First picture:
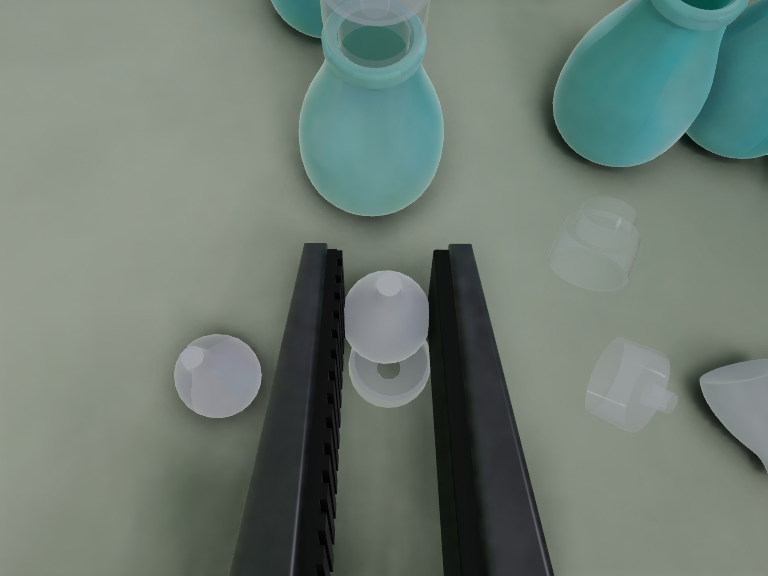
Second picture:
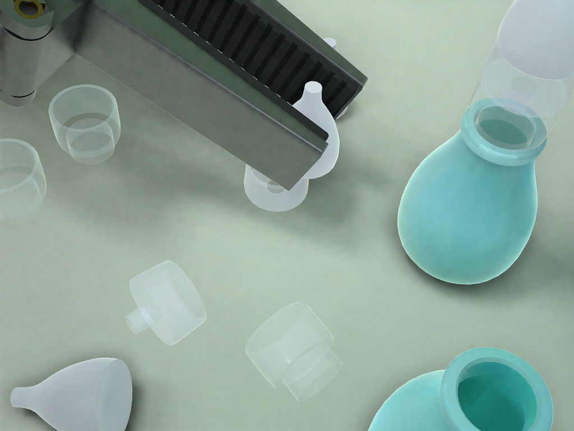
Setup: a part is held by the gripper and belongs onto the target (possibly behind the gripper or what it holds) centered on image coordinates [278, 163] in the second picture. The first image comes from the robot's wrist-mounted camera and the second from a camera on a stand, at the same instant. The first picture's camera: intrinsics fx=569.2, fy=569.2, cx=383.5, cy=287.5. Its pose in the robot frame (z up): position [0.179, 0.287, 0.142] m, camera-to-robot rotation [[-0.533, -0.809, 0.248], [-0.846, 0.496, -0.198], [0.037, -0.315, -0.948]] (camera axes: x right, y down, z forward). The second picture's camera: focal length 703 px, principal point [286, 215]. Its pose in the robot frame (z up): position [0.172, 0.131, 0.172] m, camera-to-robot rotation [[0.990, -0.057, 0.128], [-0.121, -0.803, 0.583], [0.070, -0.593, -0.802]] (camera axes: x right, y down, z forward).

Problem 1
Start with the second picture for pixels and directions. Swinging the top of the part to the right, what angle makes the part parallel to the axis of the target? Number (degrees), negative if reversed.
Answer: 0

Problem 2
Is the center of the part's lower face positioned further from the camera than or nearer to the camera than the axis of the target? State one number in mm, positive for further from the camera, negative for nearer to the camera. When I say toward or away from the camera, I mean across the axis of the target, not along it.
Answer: -1.2

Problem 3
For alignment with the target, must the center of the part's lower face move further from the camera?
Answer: Yes

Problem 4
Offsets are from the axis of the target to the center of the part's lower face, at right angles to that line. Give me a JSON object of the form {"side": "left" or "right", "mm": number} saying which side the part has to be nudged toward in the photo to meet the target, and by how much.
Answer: {"side": "left", "mm": 7.3}
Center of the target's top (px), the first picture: [390, 359]
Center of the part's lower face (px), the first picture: [385, 321]
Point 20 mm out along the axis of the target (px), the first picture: [395, 339]
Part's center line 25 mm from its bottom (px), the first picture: [389, 285]
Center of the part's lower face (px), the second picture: [304, 153]
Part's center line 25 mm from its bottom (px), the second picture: [313, 90]
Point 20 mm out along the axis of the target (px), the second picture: [282, 116]
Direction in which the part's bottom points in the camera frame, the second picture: [-0.08, 0.60, 0.79]
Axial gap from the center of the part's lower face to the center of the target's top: 6.9 mm
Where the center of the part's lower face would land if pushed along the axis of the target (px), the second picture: [301, 169]
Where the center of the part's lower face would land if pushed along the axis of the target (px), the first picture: [384, 328]
